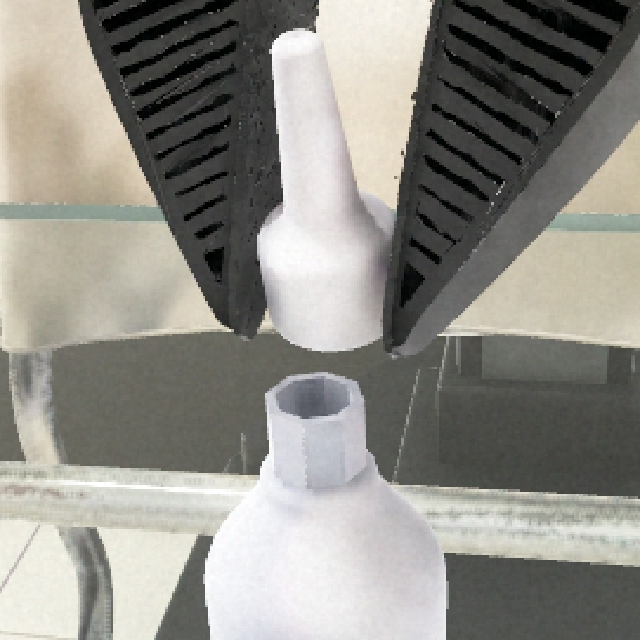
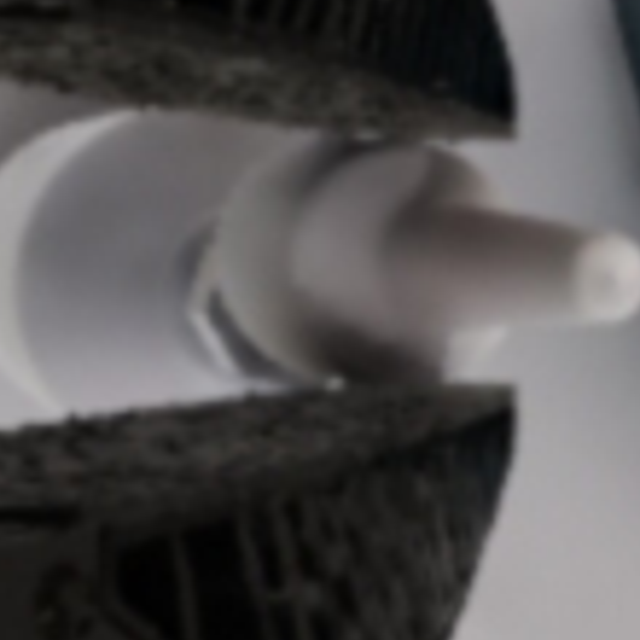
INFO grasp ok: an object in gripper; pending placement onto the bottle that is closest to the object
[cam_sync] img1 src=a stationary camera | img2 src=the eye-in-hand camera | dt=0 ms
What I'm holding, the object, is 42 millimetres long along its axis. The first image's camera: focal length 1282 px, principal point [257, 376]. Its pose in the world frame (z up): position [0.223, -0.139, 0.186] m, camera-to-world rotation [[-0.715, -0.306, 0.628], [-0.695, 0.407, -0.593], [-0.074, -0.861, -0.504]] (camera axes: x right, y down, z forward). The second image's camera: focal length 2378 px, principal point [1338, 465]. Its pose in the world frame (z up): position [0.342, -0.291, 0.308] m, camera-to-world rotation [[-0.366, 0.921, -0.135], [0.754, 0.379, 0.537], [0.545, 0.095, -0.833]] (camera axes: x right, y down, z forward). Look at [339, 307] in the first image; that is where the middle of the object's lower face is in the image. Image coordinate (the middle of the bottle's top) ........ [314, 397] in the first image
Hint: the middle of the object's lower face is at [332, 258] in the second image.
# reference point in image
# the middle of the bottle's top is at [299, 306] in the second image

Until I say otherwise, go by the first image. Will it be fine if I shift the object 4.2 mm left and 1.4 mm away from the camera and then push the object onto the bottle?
No. Swing the object's rear end 5° right and 14° away from the camera, pivoting on its leading end. Then make that move, and push it straight on.
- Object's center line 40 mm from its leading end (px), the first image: [298, 56]
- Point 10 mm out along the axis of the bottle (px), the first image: [310, 337]
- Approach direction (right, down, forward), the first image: [0.07, 0.86, 0.50]
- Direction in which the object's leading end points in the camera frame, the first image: [0.16, 0.70, 0.69]
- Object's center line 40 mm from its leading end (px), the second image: [599, 276]
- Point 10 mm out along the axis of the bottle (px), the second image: [321, 311]
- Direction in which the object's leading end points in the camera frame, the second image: [-0.74, -0.09, 0.66]
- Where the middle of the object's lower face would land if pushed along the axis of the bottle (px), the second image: [297, 254]
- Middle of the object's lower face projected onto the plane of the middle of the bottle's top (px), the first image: [343, 400]
